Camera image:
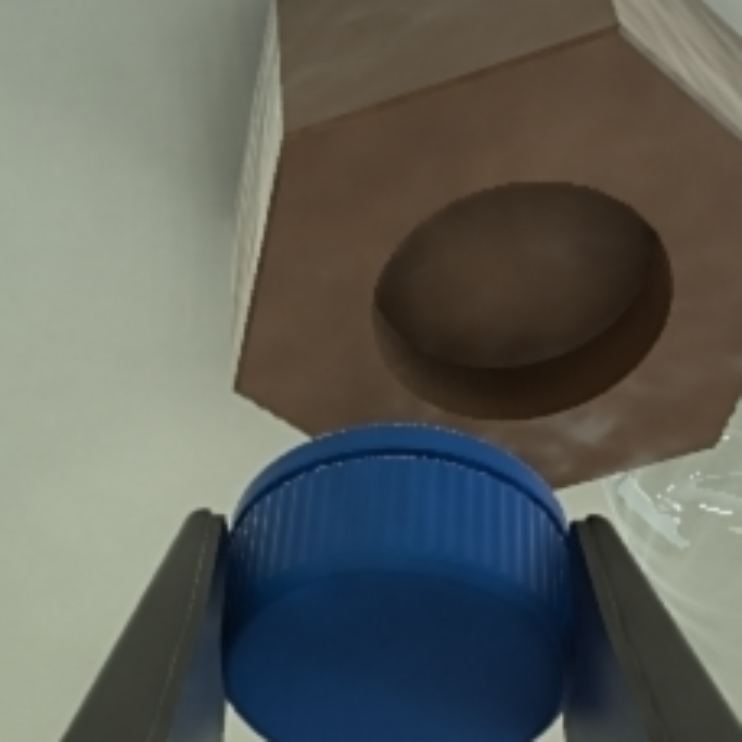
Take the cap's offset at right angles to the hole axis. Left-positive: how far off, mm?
15 mm
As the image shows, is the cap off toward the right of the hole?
No
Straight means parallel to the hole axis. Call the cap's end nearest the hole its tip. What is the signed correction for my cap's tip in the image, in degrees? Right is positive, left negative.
-6°
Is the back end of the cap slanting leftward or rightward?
It slants leftward.
